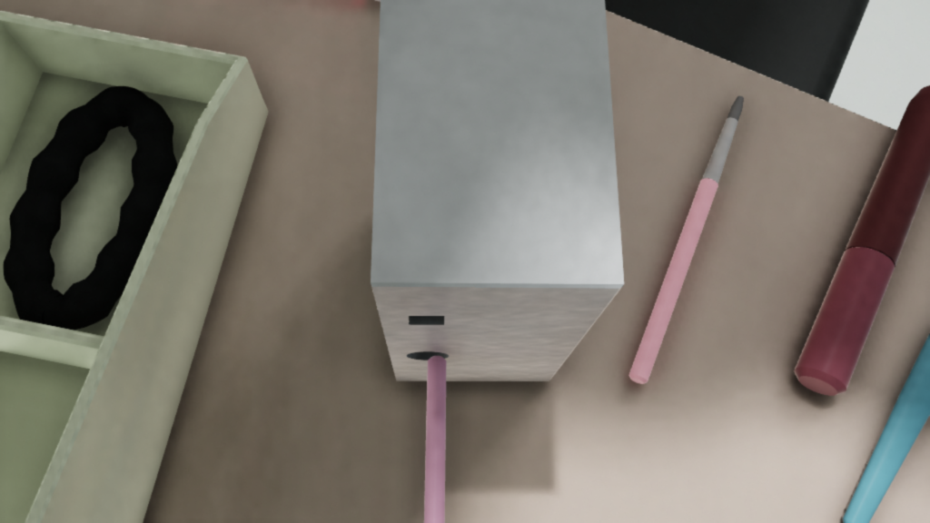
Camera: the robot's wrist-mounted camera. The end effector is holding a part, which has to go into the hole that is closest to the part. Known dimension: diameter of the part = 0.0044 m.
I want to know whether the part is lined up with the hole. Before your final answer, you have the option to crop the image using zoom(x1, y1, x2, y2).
zoom(330, 290, 530, 490)
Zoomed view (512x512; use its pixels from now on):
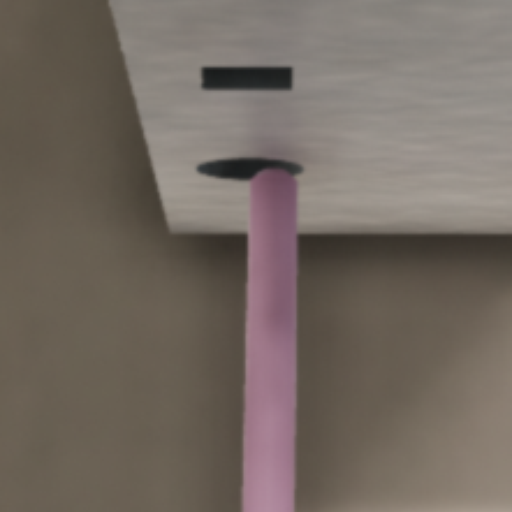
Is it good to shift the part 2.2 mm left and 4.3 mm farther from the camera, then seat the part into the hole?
Not yet. Swing the part's tail end 10° farther from the camera, pivoting on its leading end. Then make that move, and slide it straight in.
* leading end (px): (274, 174)
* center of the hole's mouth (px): (250, 169)
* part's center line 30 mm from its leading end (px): (268, 505)
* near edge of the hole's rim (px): (250, 158)
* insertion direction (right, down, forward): [0.00, -0.95, 0.31]
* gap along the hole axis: 1.3 mm
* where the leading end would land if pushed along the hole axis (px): (274, 160)
